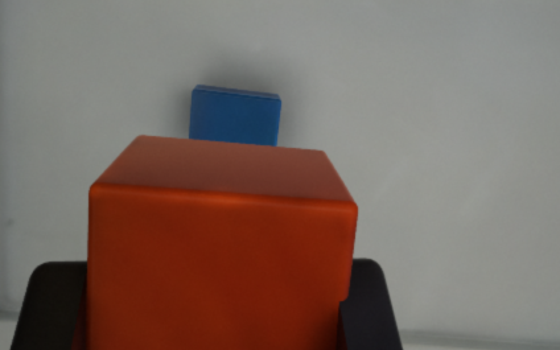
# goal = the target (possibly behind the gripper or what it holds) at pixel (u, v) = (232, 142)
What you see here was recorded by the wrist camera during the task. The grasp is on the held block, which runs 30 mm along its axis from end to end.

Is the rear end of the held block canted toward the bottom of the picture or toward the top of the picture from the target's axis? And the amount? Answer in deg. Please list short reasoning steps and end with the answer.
Leading end at (225, 233)
30 mm back along its center line: (217, 322)
If it were straight, that would be at (215, 328)
The difference has a component of 5.5 px toward the top of the picture
At about 8.08 px/mm, that's 5.5 / 8.08 = 0.7 mm
Its rear end leans asin(0.7 / 30) = 1° that way, so its leading end points toward the bottom of the picture
=> Up, 1 degree
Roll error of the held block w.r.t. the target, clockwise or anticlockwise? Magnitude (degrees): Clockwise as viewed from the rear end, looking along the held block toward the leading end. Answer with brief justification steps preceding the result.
Across its leading end, its midline runs from (131, 226) to (316, 239)
Matched to the target, that would run from (131, 225) to (316, 240)
So it's rolled about 1° anticlockwise
=> Anticlockwise, 1 degree
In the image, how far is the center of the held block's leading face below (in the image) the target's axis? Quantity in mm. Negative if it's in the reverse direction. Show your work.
Leading end at (225, 233), target at (232, 142)
Gap along the axis ≈ 113.9 mm
Pushed straight on, it lands at (239, 113)
Its miss has a component of 29.4 px toward the top of the picture
Scale that way ≈ 2.93 px/mm
Offset = 29.4 / 2.93 = 10.0 mm
=> -10.0
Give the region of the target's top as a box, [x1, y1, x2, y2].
[184, 89, 282, 193]
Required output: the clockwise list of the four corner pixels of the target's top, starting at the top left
(191, 89), (282, 98), (271, 193), (184, 185)
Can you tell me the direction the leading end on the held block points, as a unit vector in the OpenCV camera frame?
[-0.10, -0.25, 0.96]
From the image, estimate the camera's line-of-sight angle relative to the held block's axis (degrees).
19 degrees
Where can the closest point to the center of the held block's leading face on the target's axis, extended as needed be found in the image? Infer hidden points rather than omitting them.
(212, 291)
